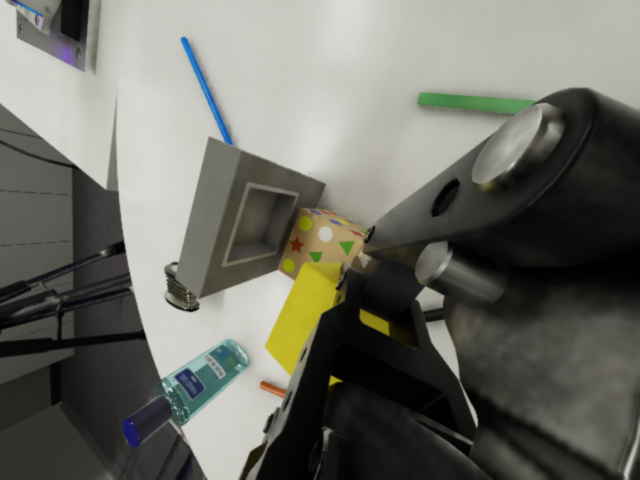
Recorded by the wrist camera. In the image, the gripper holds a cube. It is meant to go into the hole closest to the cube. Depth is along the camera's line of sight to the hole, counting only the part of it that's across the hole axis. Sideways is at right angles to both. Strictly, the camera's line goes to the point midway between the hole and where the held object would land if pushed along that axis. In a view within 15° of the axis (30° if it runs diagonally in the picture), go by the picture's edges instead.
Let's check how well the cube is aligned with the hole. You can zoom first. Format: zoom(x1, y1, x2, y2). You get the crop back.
zoom(110, 80, 420, 390)
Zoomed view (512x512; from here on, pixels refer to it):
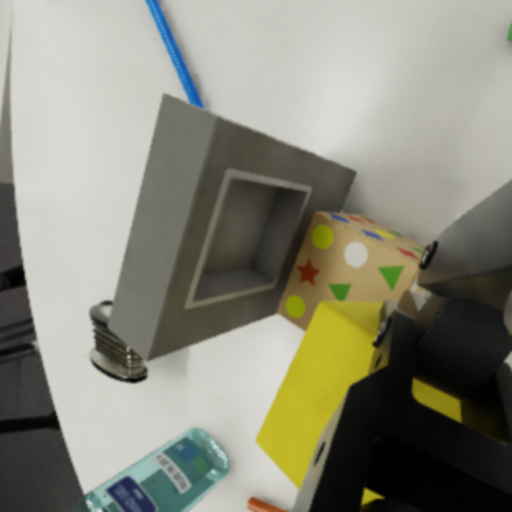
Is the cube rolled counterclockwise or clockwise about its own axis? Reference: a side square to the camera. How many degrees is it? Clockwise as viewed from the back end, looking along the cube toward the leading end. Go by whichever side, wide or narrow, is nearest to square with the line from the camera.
counterclockwise, 25 degrees
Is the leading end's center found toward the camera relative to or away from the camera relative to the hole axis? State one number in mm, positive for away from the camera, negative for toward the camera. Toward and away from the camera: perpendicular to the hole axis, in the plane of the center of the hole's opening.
-3.0
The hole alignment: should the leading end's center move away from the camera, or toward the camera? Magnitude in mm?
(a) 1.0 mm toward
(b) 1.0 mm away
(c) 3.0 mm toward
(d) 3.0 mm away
d
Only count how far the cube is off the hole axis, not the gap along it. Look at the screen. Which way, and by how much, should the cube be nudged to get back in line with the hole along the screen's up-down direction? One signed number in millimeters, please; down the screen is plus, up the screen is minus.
-23.9 mm
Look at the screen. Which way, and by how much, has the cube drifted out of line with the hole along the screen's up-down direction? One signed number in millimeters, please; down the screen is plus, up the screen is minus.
+23.9 mm
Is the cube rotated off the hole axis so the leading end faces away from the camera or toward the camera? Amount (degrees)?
away, 10 degrees
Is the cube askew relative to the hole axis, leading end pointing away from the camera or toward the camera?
away
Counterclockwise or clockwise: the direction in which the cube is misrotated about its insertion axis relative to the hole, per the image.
clockwise
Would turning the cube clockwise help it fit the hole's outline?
No.
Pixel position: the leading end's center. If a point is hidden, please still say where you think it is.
[330, 361]
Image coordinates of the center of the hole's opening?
[256, 240]
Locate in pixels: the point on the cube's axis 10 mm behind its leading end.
[351, 377]
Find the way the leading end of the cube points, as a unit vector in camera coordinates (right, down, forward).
[-0.76, -0.43, 0.49]
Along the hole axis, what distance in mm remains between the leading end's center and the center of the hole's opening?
56.1 mm
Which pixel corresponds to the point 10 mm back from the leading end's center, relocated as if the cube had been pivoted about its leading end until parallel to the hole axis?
[353, 376]
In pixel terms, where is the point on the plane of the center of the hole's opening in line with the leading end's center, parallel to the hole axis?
[219, 286]
